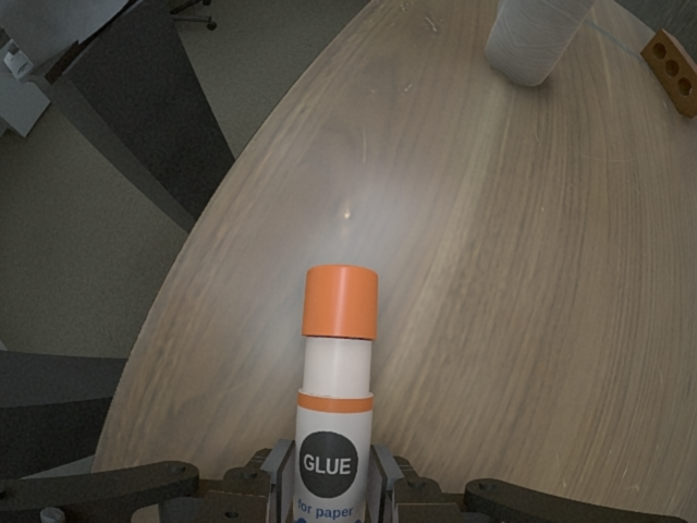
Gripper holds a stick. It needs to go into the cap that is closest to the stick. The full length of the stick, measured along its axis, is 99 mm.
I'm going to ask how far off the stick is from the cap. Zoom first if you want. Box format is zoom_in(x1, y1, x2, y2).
zoom_in(150, 253, 420, 523)
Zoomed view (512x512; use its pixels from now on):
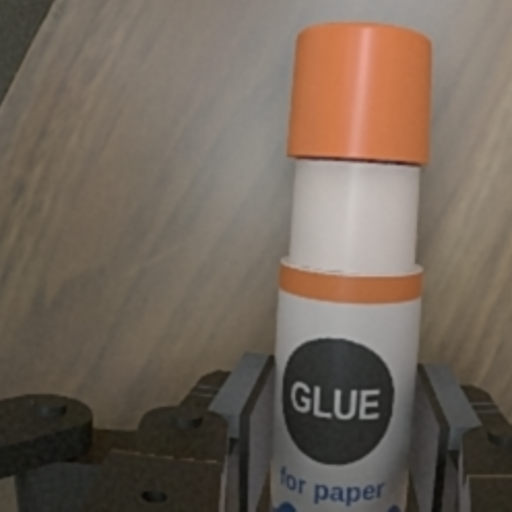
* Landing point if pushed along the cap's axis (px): [358, 161]
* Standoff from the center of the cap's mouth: 0.6 mm
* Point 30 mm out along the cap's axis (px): [349, 311]
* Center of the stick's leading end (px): [357, 164]
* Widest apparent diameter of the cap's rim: 128 px
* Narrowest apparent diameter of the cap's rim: 5 px
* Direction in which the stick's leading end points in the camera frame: [0.06, -0.96, 0.27]
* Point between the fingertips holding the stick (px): [343, 415]
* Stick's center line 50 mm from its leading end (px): [343, 403]
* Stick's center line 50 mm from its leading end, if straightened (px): [345, 403]
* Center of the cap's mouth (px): [357, 161]
